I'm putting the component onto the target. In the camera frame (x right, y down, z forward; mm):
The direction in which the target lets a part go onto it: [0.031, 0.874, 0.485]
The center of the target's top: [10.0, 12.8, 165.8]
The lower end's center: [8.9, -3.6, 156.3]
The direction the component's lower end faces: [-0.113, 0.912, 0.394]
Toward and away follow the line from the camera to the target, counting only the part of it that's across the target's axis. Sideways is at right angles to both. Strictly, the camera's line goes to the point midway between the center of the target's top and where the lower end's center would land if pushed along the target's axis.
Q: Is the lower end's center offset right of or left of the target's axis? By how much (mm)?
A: left, 0.4 mm

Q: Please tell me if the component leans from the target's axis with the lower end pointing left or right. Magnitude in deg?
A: left, 8 degrees

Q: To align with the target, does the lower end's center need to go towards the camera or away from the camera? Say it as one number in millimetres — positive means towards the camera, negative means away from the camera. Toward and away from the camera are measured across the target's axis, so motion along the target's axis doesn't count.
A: -0.4

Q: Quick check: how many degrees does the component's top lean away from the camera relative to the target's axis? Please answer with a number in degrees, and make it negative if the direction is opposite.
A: 6
